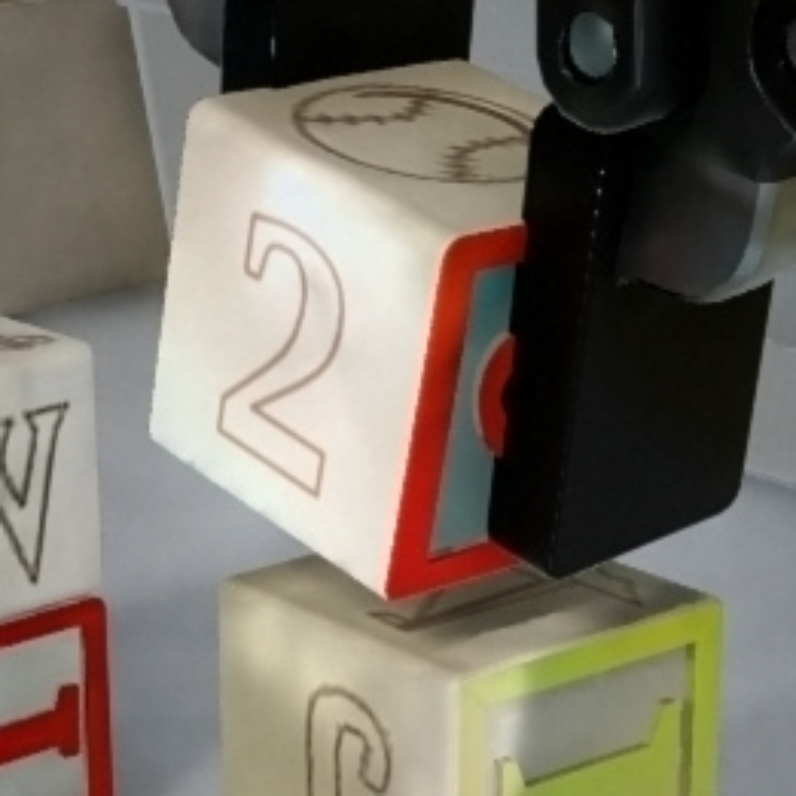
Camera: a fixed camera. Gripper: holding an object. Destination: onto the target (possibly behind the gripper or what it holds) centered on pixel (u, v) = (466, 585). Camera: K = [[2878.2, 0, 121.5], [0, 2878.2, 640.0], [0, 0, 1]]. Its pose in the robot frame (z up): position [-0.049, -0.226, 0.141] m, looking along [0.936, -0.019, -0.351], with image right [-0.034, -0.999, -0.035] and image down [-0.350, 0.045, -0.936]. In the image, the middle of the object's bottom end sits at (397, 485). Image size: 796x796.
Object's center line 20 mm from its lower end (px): (436, 260)
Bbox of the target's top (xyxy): [212, 505, 729, 679]
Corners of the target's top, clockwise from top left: (212, 577), (476, 505), (729, 594), (454, 679)
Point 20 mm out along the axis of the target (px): (468, 353)
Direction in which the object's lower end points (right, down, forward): [-0.11, 0.86, 0.50]
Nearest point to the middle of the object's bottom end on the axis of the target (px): (467, 478)
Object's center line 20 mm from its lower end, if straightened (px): (396, 246)
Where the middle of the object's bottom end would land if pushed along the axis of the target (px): (397, 593)
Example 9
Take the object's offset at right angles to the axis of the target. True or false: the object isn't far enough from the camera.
True
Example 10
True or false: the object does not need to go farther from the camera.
False
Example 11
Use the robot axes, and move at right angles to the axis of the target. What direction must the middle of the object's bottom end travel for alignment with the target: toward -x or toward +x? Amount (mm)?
1 mm +x
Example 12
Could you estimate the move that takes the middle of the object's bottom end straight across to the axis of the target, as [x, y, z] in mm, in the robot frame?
[1.2, -5.9, 0.0]
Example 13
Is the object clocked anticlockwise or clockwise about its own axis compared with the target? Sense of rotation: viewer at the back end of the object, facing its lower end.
Anticlockwise
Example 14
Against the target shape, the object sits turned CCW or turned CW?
CCW
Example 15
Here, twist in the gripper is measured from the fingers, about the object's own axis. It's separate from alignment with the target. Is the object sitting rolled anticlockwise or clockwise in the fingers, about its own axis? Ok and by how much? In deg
1° clockwise
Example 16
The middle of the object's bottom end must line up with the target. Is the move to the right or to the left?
Right
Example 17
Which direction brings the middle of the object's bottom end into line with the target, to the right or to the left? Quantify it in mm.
6 mm right
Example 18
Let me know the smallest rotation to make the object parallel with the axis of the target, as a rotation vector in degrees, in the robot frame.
[-8, 10, 0]
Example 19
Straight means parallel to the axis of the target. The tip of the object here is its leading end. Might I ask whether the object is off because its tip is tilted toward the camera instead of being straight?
No
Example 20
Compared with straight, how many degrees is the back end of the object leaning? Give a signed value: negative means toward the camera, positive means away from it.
-9°
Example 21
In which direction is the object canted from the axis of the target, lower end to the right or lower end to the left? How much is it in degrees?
9° left
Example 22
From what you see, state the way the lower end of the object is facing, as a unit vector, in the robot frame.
[0.17, 0.13, -0.98]
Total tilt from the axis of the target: 13°
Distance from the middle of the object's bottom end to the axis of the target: 6 mm
